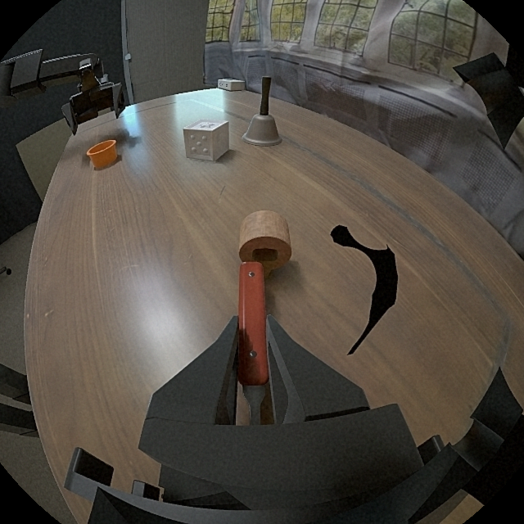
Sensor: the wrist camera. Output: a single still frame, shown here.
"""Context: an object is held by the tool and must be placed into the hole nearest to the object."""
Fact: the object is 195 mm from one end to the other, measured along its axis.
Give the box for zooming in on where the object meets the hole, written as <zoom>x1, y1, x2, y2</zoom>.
<zoom>170, 240, 290, 360</zoom>
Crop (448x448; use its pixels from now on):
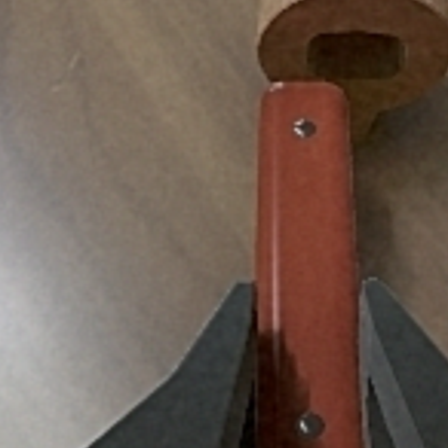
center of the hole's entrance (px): [356, 55]
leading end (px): [303, 91]
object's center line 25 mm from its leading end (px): [304, 195]
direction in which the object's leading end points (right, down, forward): [-0.04, -0.75, 0.67]
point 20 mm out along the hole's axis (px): [358, 137]
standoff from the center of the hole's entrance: 6.4 mm
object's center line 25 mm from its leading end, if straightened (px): [302, 199]
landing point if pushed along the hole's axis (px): [303, 66]

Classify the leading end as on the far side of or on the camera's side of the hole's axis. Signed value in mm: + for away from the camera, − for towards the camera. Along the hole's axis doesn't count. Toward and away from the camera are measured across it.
+3.2

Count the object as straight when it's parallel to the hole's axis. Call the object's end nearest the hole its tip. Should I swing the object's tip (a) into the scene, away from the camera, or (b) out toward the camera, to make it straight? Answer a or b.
b

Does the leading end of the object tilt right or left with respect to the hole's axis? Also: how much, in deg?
1° left
